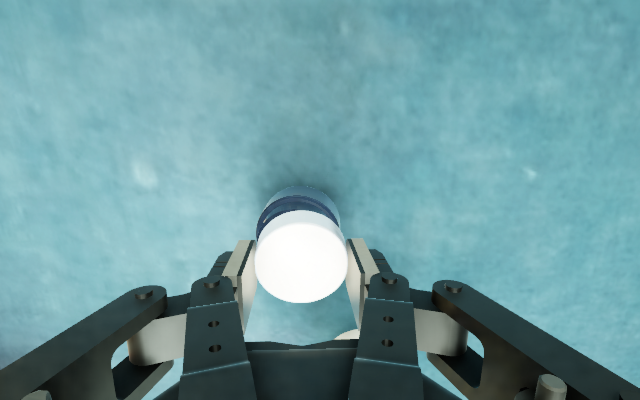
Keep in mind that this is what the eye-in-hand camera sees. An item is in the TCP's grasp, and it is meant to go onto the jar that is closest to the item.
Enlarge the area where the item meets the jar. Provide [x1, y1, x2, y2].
[220, 170, 380, 330]
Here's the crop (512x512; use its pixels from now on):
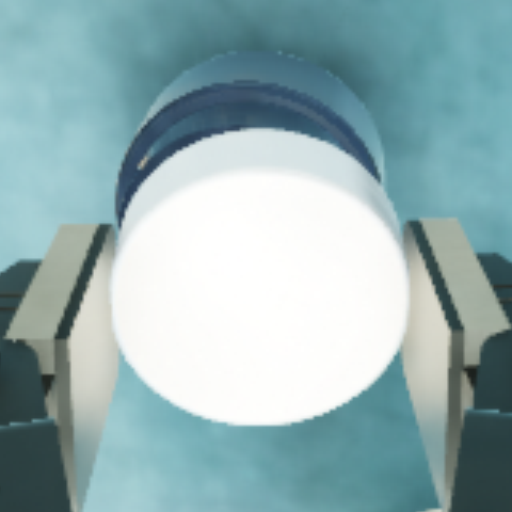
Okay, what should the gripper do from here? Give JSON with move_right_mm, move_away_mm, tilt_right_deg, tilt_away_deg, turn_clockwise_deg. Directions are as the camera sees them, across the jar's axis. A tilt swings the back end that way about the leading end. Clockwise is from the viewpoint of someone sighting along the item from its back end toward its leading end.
{"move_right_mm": -3.2, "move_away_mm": 0.4, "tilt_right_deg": -6, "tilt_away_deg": -4, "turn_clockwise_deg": 0}
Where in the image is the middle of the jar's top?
x=241, y=243
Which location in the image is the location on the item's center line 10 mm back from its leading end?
x=261, y=296
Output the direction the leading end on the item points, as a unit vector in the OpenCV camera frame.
[-0.05, -0.39, 0.92]
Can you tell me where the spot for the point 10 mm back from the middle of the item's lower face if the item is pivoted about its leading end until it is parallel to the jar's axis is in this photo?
x=254, y=290
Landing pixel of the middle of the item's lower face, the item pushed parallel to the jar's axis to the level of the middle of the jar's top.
x=263, y=246
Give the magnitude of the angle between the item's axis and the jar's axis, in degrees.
7
